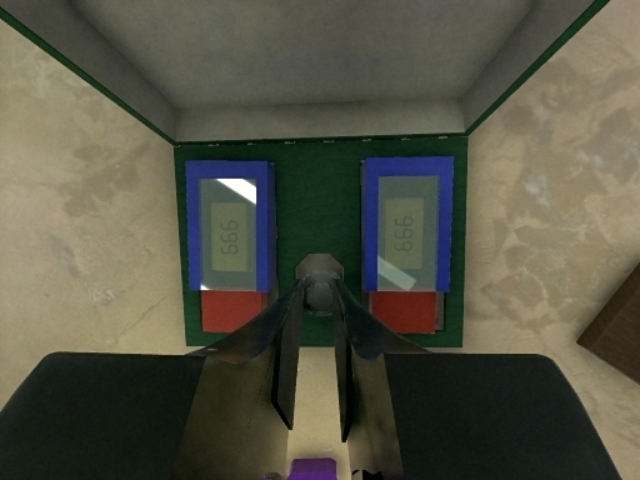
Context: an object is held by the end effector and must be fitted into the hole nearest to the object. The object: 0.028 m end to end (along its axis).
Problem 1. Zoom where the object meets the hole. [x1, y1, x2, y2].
[250, 230, 380, 360]
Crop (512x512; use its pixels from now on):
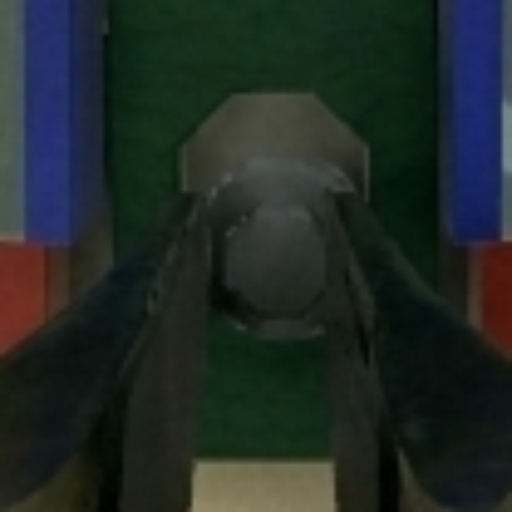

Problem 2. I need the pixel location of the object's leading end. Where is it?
[285, 237]

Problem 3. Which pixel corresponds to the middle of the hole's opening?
[273, 187]

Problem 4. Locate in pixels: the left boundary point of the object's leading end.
[199, 237]

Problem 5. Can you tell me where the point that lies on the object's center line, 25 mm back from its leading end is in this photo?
[280, 260]

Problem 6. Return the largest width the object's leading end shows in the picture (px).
173 px

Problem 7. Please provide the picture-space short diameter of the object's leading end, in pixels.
170 px

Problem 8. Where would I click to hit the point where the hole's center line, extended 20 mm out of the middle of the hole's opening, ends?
[265, 219]

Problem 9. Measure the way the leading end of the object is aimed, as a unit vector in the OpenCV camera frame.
[0.03, 0.07, 1.00]

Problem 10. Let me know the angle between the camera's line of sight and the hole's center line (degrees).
13°

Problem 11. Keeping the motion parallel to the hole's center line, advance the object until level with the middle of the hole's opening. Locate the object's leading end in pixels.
[286, 232]

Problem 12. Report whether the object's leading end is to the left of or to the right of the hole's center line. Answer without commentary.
Right

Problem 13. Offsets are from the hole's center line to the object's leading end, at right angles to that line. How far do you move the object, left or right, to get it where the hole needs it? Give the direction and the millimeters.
2 mm left

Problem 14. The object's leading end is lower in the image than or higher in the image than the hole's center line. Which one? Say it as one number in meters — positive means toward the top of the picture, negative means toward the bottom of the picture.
-0.007

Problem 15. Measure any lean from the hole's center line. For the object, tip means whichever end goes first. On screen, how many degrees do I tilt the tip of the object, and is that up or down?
9°, up

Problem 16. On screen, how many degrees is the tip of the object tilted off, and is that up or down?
9°, down
